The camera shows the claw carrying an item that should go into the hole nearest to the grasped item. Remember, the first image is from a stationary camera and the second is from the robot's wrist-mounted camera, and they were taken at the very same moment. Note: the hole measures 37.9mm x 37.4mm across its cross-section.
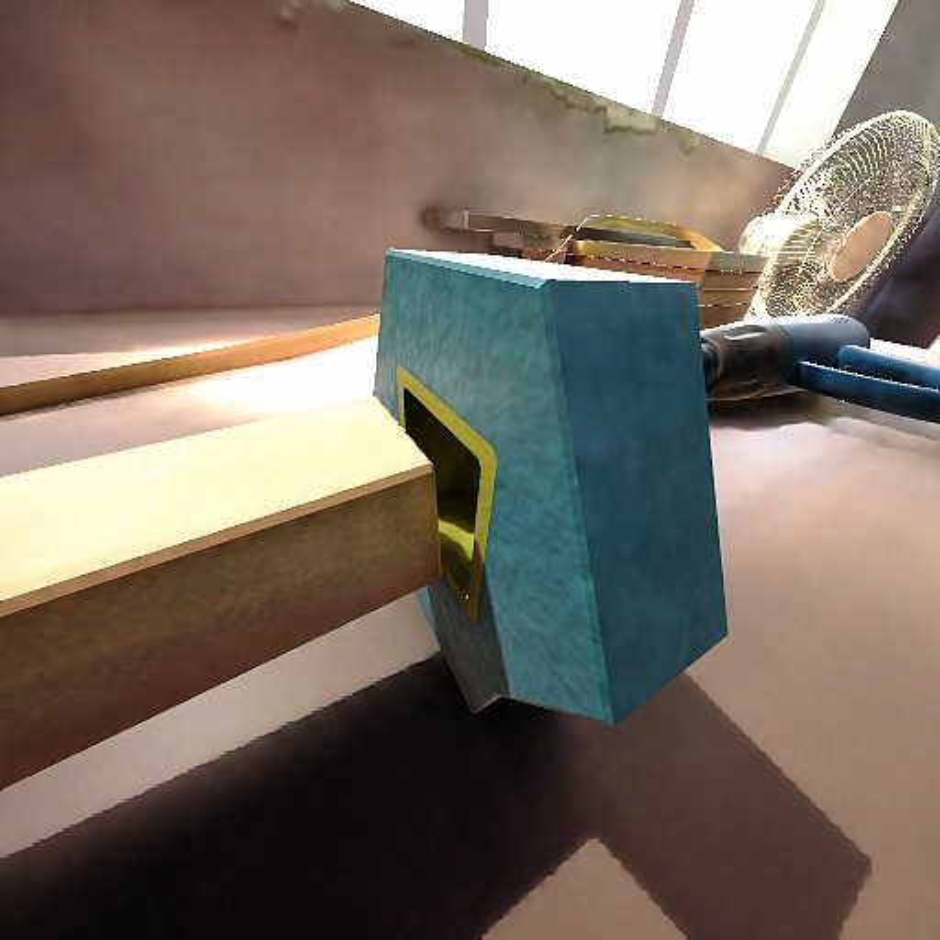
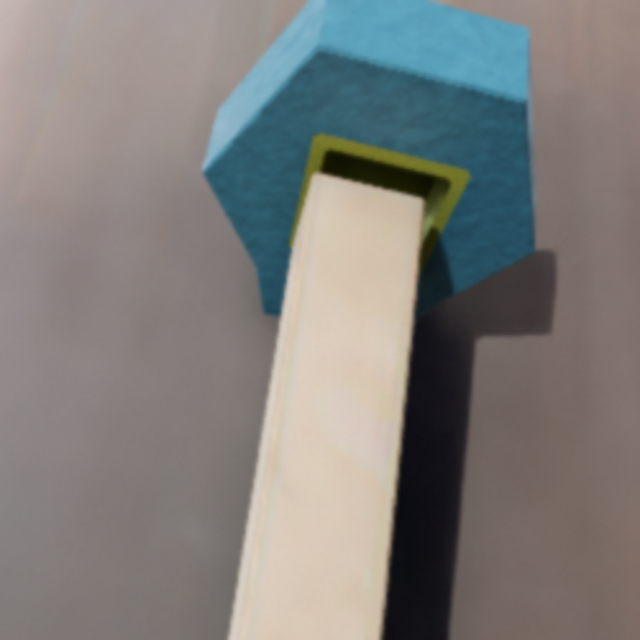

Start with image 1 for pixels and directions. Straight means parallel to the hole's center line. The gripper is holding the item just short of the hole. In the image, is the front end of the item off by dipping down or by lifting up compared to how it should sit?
up

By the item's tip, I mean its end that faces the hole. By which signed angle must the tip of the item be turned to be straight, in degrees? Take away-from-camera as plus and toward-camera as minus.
+1.8°

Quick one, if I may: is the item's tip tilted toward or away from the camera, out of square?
Toward

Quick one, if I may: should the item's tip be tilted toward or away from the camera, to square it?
Away

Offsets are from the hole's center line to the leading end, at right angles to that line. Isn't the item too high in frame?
Yes

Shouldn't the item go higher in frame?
No

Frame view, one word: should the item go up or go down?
down

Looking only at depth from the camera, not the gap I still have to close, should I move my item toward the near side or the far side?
Toward the near side.
